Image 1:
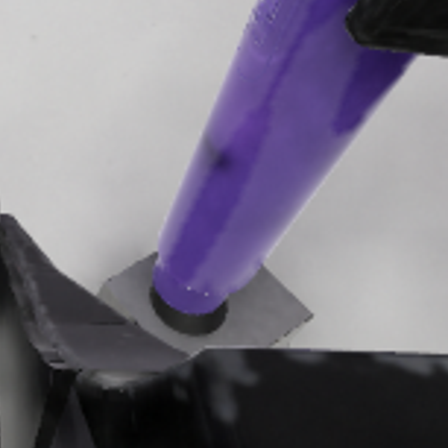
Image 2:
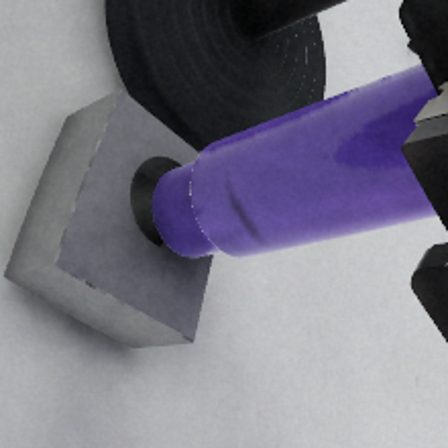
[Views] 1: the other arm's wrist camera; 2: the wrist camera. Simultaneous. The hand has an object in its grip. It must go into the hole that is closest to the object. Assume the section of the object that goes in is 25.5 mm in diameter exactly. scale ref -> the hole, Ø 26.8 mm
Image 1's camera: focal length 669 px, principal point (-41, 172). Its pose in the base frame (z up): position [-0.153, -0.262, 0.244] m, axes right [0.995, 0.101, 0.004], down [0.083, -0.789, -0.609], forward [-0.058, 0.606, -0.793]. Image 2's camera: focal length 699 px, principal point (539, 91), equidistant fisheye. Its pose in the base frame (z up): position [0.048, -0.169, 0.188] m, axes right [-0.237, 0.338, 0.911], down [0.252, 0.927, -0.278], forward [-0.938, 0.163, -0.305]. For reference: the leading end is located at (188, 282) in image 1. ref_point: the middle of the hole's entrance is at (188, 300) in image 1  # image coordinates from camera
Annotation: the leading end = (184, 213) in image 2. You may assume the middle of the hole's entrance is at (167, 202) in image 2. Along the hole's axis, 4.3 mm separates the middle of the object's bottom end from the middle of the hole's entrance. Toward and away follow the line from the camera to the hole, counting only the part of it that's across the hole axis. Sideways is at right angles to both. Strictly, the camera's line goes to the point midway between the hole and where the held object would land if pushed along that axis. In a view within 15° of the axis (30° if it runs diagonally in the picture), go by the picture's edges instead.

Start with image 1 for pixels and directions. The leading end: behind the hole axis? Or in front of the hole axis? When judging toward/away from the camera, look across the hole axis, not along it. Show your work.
Image 1: leading end at (188, 282), hole at (188, 300)
Image 2: leading end at (184, 213), hole at (167, 202)
Let g be the gap along the axis, d the offset away from image 1's camera, and s the offset to the right in image 1
s ≈ -2.9 mm
In image 1 it looks 5.2 mm out along the axis: 0.54 g + 0.84 d + 0.01 s = 5.2
In image 2 it looks 3.9 mm out along the axis: 0.65 g - 0.27 d - 0.71 s = 3.9
Solving: g = 4.3 mm, d = 3.5 mm
Answer: Behind

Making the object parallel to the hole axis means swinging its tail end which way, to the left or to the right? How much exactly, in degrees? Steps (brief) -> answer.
Leading end at (188, 282)
50 mm back along its center line: (234, 200)
If it were straight, that would be at (235, 200)
The difference has a component of 0.6 px to the left
At about 3.68 px/mm, that's 0.6 / 3.68 = 0.2 mm
Its tail end leans asin(0.2 / 50) = 0° that way
Answer: 0 deg

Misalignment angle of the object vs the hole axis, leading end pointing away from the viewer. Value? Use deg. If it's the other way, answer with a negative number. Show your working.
Leading end at (188, 282)
50 mm back along its center line: (234, 200)
If it were straight, that would be at (235, 200)
The difference has a component of 0.8 px toward the viewer
At about 2.63 px/mm, that's 0.8 / 2.63 = 0.3 mm
Its tail end leans asin(0.3 / 50) = 0° that way
Answer: 0
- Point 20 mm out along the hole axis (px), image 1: (205, 272)
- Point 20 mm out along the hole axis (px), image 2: (212, 188)
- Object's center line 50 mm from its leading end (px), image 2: (317, 174)
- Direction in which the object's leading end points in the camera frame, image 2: [-0.91, 0.28, 0.30]
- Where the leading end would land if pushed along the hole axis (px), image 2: (175, 216)
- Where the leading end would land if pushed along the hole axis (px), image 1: (184, 288)

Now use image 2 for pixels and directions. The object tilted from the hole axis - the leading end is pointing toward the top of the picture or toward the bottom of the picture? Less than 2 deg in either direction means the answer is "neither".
neither
